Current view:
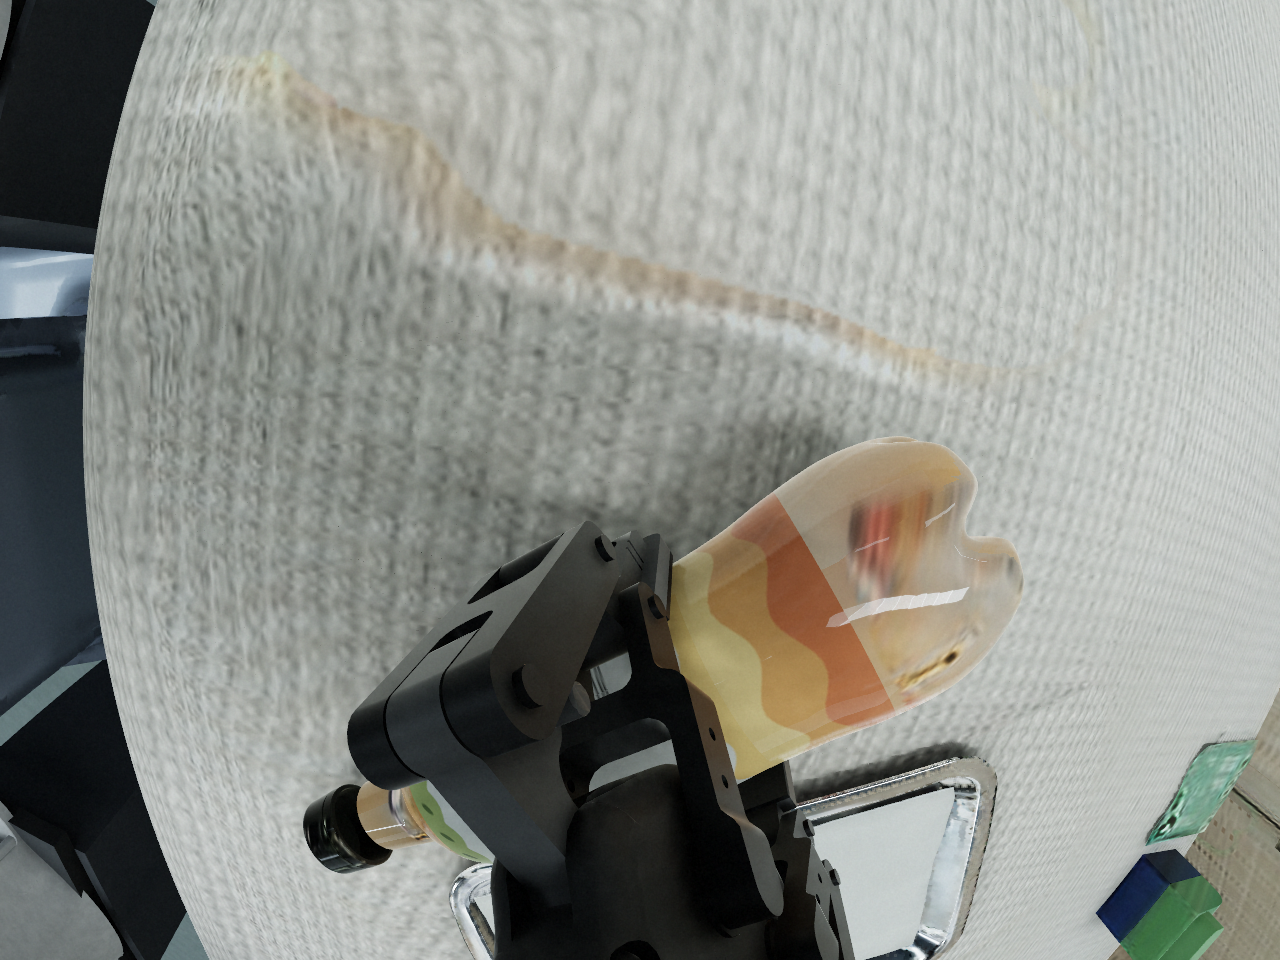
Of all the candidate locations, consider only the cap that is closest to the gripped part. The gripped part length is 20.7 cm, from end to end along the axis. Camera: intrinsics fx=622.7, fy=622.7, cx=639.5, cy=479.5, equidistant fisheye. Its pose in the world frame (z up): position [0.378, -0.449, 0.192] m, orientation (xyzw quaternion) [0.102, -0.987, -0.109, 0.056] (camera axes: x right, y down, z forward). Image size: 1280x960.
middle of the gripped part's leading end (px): (385, 814)
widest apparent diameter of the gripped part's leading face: 75 px
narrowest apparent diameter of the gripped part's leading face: 49 px
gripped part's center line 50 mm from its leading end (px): (493, 771)
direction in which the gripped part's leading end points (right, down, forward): [-0.85, 0.51, 0.15]
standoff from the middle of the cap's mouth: 12.6 mm
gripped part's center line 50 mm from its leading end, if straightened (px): (497, 762)
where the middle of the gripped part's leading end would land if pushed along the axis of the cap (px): (361, 824)

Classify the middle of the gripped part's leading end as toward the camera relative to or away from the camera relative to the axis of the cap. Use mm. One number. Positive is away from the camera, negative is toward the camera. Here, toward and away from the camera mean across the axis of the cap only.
-1.9

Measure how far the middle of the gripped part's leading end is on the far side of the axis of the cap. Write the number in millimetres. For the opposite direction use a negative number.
-1.9

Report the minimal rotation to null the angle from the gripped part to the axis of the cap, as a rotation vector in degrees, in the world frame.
[4, -4, -1]

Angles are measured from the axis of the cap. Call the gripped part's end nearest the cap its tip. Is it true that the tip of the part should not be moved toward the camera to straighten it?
No

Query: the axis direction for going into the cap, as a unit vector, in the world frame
[0.72, 0.69, 0.00]

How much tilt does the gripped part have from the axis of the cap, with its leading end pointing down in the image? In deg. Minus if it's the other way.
-2

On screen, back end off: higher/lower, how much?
Lower, 2°

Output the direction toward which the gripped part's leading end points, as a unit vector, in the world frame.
[0.71, 0.70, -0.10]

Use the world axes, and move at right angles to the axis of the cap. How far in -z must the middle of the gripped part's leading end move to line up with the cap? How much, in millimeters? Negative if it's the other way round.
1.6
